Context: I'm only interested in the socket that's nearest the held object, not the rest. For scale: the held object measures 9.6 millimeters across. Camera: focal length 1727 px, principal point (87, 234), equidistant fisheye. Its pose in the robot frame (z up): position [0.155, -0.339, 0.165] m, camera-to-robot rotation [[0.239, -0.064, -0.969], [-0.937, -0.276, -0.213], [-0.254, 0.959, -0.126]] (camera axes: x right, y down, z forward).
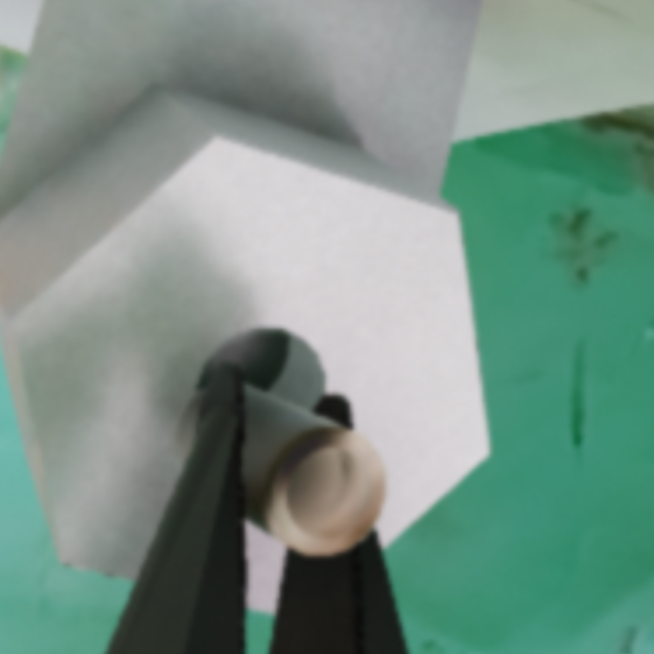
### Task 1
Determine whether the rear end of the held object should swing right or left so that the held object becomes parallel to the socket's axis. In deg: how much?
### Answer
8° left
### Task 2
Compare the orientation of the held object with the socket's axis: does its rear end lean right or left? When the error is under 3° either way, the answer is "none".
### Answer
Right
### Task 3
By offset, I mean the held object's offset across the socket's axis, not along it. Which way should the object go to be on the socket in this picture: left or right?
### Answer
right
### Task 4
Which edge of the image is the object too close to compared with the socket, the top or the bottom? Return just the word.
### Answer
bottom
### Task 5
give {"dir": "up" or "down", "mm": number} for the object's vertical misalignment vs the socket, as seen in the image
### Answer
{"dir": "down", "mm": 1.6}
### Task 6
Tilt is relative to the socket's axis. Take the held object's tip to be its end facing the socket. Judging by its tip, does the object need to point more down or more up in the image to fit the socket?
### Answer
up
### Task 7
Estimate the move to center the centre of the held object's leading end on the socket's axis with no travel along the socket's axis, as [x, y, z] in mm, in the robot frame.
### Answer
[0.9, -3.9, -2.8]
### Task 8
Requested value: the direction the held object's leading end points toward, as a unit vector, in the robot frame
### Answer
[-0.99, 0.09, -0.13]
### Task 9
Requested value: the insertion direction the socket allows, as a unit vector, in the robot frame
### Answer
[-0.95, 0.00, -0.31]
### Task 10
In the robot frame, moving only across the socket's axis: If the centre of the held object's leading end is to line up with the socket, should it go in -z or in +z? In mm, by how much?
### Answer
2.8 mm -z
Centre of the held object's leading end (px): (225, 437)
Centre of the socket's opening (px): (261, 391)
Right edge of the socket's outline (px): (326, 387)
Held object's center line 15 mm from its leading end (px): (298, 477)
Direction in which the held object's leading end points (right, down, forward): [-0.29, -0.09, 0.95]
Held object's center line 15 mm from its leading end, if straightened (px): (270, 507)
